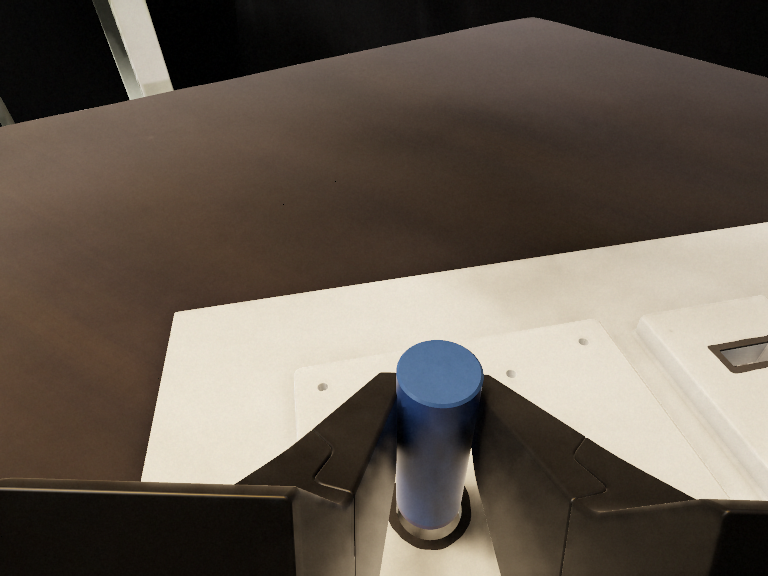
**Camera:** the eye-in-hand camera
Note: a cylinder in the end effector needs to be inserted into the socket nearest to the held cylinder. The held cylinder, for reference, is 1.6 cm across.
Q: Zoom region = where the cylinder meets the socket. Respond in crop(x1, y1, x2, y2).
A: crop(260, 266, 570, 576)
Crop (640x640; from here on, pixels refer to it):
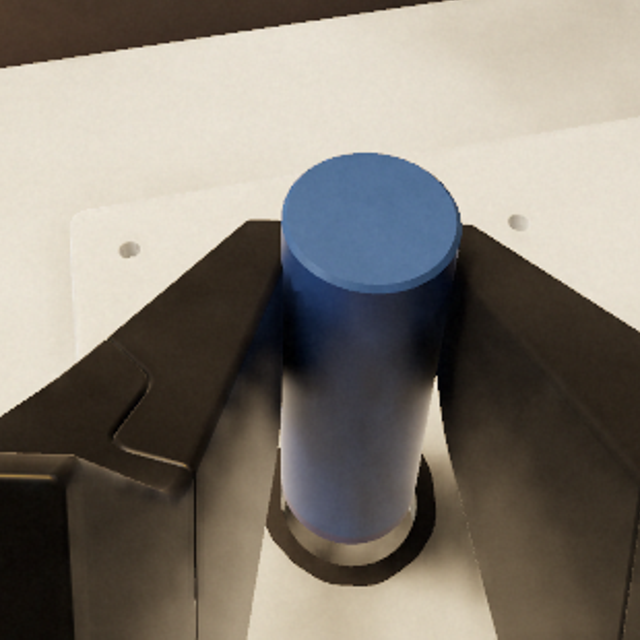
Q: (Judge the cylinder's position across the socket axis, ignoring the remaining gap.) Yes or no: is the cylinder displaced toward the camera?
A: Yes
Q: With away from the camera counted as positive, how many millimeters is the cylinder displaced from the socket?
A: -2 mm
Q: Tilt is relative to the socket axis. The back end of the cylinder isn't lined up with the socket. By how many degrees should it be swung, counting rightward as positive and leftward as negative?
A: -2°
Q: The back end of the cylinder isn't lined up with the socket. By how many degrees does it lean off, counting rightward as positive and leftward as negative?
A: +2°
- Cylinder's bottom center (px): [347, 478]
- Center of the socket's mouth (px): [348, 495]
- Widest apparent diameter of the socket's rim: 138 px
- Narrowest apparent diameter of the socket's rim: 131 px
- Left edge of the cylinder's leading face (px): [281, 472]
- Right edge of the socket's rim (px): [417, 501]
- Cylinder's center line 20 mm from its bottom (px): [355, 389]
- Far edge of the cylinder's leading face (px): [349, 416]
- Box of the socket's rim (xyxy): [281, 432, 416, 566]
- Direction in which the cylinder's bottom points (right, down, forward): [0.02, 0.76, 0.66]
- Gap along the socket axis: 8 mm
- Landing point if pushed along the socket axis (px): [346, 508]
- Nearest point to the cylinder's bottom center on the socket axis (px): [349, 465]
